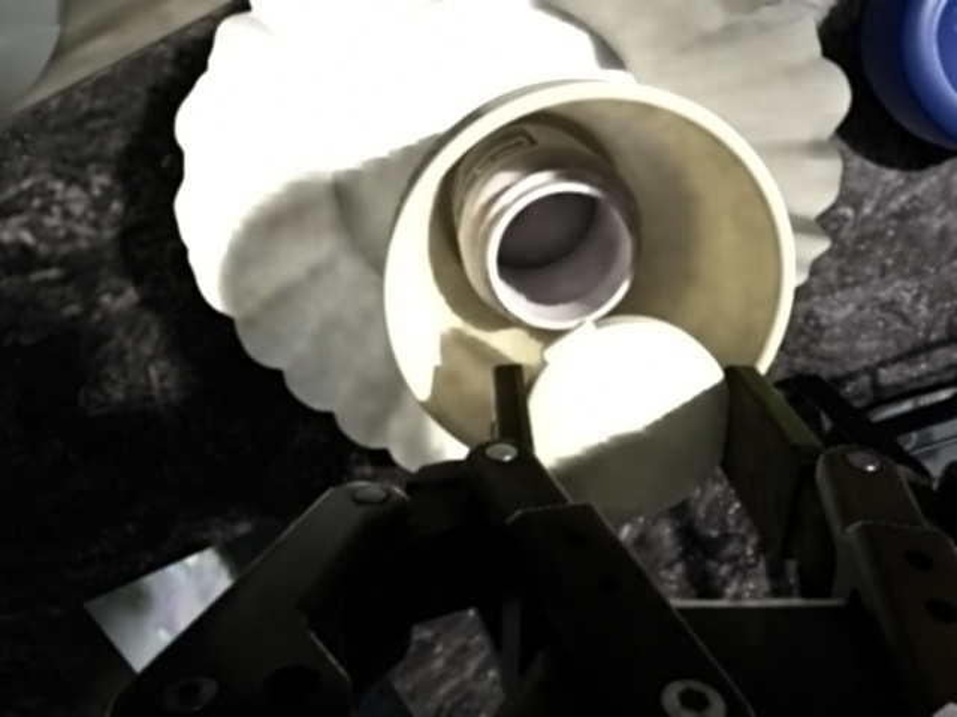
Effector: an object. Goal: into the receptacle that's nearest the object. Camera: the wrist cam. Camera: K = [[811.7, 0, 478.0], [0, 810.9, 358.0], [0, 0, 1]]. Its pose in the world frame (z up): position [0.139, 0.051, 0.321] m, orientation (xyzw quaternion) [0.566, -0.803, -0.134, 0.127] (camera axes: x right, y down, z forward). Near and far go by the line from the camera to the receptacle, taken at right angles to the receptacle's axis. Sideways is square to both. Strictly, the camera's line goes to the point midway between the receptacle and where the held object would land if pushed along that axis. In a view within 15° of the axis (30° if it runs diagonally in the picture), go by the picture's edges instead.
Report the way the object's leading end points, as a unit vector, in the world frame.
[-0.05, -0.01, -1.00]

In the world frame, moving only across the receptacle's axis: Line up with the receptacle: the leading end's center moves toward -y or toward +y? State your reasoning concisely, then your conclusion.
Move to the right ≈ 6.1 mm, along [0.19, -0.98, 0.00]
Move away from the viewer ≈ -24.6 mm, along [-0.98, -0.19, 0.00]
y: 6.1 × -0.98 + -24.6 × -0.19 = -1.3 mm
Final answer: -y

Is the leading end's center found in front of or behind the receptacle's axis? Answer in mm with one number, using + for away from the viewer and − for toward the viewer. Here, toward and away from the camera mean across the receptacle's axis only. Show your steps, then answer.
Leading end at [620, 412], receptacle at [591, 299]
Gap along the axis ≈ 3.2 mm
Pushed straight in, it lands at [617, 406]
Its miss has a component of 106.4 px away from the viewer
Scale that way ≈ 4.33 px/mm
Offset = 106.4 / 4.33 = 24.6 mm
Final answer: +24.6

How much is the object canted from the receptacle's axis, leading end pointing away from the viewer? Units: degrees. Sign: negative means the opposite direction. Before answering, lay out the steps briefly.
Leading end at [620, 412]
10 mm back along its center line: [630, 431]
If it were straight, that would be at [631, 433]
The difference has a component of 2.4 px toward the viewer
At about 4.37 px/mm, that's 2.4 / 4.37 = 0.5 mm
Its back end leans asin(0.5 / 10) = 3° that way, so its leading end points away from the viewer
Final answer: +3

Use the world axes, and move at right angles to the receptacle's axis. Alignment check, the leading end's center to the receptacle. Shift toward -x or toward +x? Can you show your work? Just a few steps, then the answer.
Move to the right ≈ 6.1 mm, along [0.19, -0.98, 0.00]
Move away from the viewer ≈ -24.6 mm, along [-0.98, -0.19, 0.00]
x: 6.1 × 0.19 + -24.6 × -0.98 = 25.3 mm
Final answer: +x
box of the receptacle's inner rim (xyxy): [398, 99, 780, 469]
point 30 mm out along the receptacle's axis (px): [623, 350]
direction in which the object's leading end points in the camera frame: [-0.02, -0.32, 0.95]
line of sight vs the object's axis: 25°
